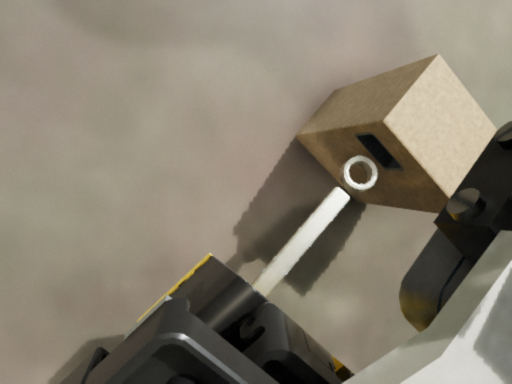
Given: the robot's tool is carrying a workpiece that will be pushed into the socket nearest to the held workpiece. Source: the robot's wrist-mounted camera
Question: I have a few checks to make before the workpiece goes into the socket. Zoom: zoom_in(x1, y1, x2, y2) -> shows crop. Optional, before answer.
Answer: zoom_in(260, 90, 430, 260)
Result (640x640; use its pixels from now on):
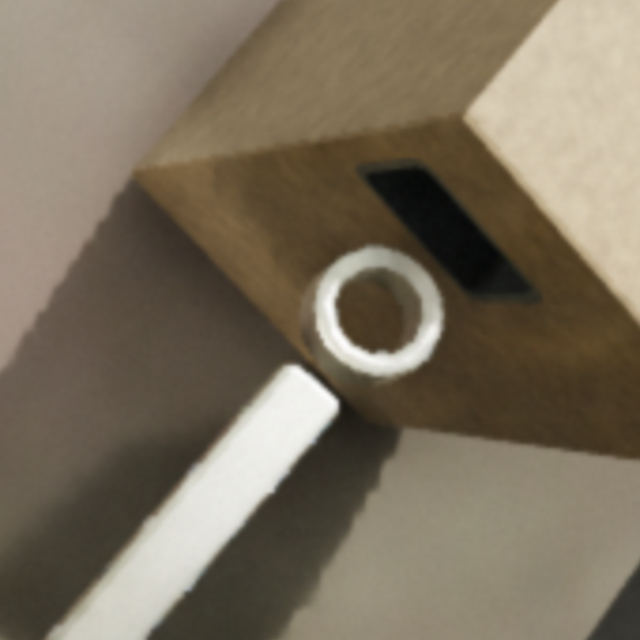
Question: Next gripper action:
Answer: Turn the workpiece 20 degrees clockwise, as seen from its tail end. Then guide it straight in.
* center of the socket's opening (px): (447, 233)
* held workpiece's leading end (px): (411, 269)
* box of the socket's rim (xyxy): [360, 165, 537, 294]
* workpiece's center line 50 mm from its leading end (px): (125, 602)
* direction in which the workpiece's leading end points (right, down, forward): [0.66, -0.73, 0.16]
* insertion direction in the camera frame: [0.64, -0.74, 0.17]
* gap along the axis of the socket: 6 mm
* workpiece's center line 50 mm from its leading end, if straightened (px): (133, 608)
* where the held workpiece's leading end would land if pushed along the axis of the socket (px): (442, 231)
